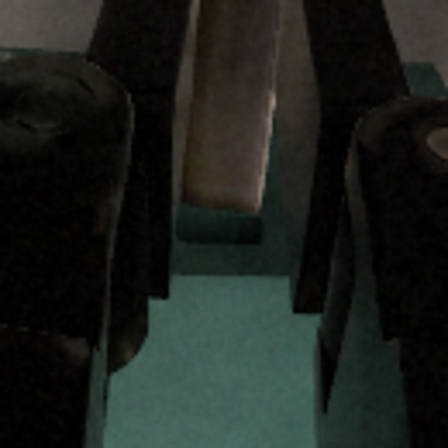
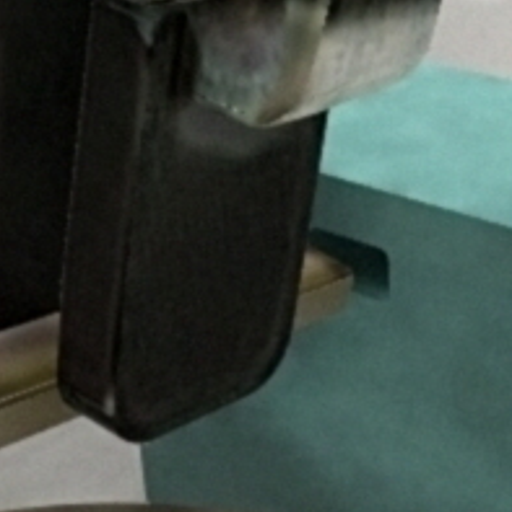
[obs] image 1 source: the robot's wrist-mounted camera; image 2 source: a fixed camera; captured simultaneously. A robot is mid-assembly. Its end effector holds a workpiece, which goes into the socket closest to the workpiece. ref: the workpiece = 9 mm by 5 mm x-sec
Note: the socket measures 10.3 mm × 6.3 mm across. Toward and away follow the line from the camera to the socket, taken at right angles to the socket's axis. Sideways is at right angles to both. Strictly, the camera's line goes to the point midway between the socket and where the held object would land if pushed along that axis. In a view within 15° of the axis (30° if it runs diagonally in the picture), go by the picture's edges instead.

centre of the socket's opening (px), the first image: (220,229)
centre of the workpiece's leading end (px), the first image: (221,197)
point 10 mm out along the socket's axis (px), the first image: (227,157)
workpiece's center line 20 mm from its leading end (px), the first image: (235,55)
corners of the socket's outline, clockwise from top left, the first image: (175,214), (262,216), (267,244), (176,242)
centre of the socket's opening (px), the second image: (348,264)
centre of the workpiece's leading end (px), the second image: (317,271)
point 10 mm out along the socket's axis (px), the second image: (286,302)
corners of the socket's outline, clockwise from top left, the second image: (308,225), (389,251), (389,305), (311,276)
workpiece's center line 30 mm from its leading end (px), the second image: (100,351)
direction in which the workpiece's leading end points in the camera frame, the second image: [0.73, -0.22, 0.64]
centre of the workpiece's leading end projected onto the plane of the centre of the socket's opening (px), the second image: (351,251)
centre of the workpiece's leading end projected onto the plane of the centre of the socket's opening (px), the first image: (218,236)
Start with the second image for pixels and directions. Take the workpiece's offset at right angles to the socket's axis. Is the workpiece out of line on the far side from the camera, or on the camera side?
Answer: On the camera side, 1.3 mm.
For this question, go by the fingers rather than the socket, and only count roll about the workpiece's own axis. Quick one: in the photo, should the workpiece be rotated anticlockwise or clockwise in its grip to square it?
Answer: It should be rotated anticlockwise in its grip.
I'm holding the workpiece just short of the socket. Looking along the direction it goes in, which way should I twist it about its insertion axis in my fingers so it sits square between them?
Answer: Counterclockwise
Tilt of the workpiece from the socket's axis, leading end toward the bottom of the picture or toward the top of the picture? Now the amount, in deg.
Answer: down, 7°
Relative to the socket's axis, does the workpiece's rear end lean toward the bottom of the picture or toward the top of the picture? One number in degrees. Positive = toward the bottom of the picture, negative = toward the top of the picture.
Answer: -7
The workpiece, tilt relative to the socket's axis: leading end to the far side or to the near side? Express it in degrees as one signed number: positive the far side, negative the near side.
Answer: +7
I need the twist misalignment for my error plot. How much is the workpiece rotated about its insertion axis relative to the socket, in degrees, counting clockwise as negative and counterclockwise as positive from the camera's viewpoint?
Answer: -11°
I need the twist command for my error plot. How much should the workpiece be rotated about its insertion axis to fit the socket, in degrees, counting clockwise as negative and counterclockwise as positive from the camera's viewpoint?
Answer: 11°
